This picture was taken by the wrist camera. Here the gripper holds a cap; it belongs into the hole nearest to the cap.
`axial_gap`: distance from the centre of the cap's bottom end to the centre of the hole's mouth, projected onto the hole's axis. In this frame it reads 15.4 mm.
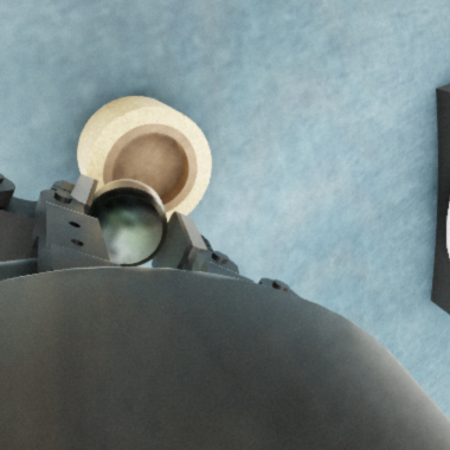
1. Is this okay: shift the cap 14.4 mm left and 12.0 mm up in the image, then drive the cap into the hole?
Not yet. That move goes the wrong way. Tilt the cap's back end 12° right and 5° down in the image, pivoting on its leading end. Move the cap 14.4 mm right and 12.0 mm up in the image. Then slide it straight in.
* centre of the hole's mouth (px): [151, 171]
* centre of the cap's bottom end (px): [125, 217]
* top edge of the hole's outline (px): [151, 132]
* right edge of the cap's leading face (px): [165, 216]
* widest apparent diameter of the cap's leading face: 80 px
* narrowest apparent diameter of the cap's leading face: 75 px
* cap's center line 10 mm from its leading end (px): [125, 226]
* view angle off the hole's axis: 23°
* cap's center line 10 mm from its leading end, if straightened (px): [131, 228]
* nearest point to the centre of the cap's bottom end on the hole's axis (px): [162, 184]
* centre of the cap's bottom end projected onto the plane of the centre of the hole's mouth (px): [117, 203]
